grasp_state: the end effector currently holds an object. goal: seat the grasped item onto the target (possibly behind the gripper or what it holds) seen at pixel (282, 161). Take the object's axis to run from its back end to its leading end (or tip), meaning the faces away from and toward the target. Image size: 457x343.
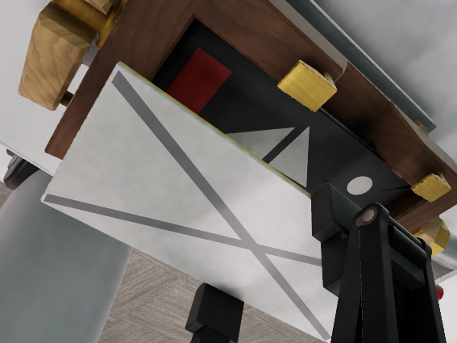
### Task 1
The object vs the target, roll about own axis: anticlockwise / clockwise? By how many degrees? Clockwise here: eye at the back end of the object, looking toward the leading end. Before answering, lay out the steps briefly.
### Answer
Across its leading end, its midline runs from (75, 137) to (374, 311)
Matched to the target, that would run from (77, 134) to (371, 313)
So it's rolled about 1° anticlockwise
=> anticlockwise, 1°
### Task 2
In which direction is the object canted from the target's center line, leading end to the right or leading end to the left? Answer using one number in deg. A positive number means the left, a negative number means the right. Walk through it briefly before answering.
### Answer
Leading end at (253, 241)
10 mm back along its center line: (252, 264)
If it were straight, that would be at (256, 266)
The difference has a component of 3.4 px to the left
At about 3.1 px/mm, that's 3.4 / 3.1 = 1.1 mm
Its back end leans asin(1.1 / 10) = 6° that way, so its leading end points to the right
=> -6
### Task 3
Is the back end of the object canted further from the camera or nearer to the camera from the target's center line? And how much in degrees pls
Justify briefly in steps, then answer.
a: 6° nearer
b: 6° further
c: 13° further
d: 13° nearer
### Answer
Leading end at (253, 241)
10 mm back along its center line: (252, 264)
If it were straight, that would be at (256, 266)
The difference has a component of 1.8 px nearer to the camera
At about 1.77 px/mm, that's 1.8 / 1.77 = 1.0 mm
Its back end leans asin(1.0 / 10) = 6° that way, so its leading end points further from the camera
=> a
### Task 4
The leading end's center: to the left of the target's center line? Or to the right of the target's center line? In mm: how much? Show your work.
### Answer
Leading end at (253, 241), target at (282, 161)
Gap along the axis ≈ 43.4 mm
Pushed straight on, it lands at (246, 160)
Its miss has a component of 35.8 px to the left
Scale that way ≈ 2.33 px/mm
Offset = 35.8 / 2.33 = 15.4 mm
=> left, 15.4 mm
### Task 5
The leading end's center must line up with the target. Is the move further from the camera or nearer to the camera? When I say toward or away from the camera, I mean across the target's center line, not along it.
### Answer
further
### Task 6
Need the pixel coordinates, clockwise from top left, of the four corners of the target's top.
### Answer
(195, 9), (417, 185), (330, 244), (112, 131)
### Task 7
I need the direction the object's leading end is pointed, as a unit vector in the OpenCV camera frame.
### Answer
[0.04, -0.64, 0.77]
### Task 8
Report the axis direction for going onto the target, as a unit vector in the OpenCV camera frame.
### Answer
[-0.08, -0.71, 0.70]
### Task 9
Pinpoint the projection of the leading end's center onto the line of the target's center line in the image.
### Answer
(298, 241)
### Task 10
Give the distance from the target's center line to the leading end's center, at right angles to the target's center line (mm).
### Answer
15.8 mm
